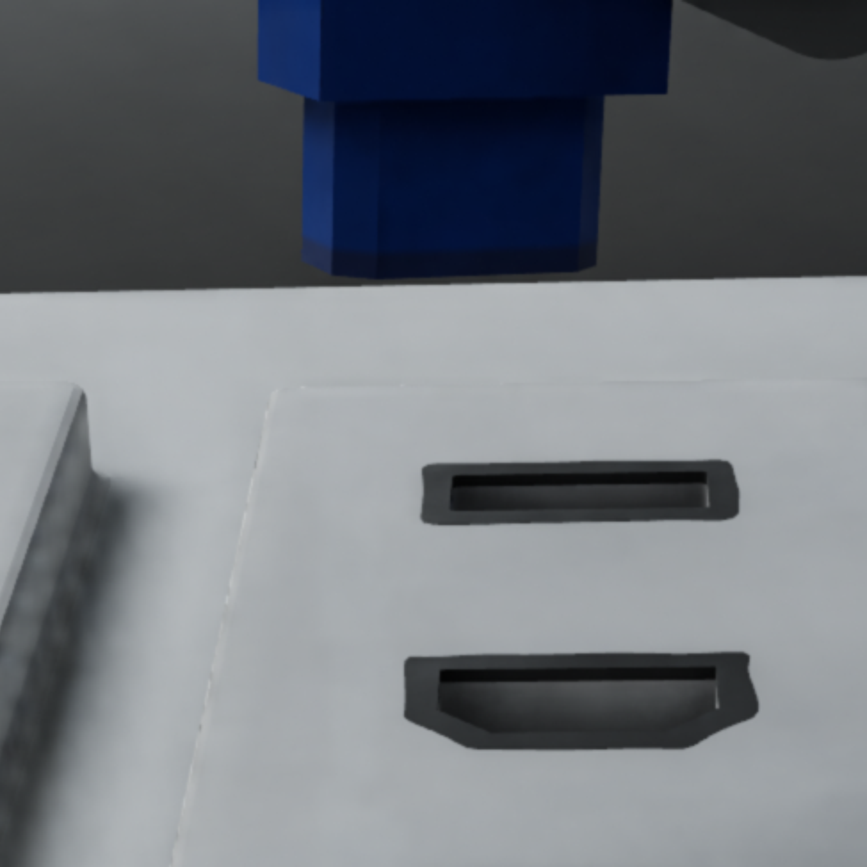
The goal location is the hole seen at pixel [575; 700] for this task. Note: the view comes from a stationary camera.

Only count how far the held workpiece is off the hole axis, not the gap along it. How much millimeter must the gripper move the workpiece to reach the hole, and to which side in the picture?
7 mm to the right
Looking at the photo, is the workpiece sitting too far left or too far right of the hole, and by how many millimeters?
Too far left, 7 mm
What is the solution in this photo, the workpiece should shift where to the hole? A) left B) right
B
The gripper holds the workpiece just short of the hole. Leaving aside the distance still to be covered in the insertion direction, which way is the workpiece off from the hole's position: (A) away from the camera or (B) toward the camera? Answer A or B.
B
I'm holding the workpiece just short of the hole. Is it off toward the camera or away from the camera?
It's off toward the camera.
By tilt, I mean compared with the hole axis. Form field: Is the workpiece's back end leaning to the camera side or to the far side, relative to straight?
The back end leans 9° to the far side.
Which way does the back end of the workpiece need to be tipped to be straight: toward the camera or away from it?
The back end needs to be tipped toward the camera.
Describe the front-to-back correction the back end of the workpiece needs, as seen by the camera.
Leaning toward the camera
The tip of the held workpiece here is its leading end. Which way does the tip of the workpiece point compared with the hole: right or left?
Left
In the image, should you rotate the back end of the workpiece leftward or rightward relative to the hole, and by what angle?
Leftward, 3°
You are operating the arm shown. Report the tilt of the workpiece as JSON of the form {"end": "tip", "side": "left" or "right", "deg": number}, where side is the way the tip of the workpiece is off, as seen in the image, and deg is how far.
{"end": "tip", "side": "left", "deg": 3}
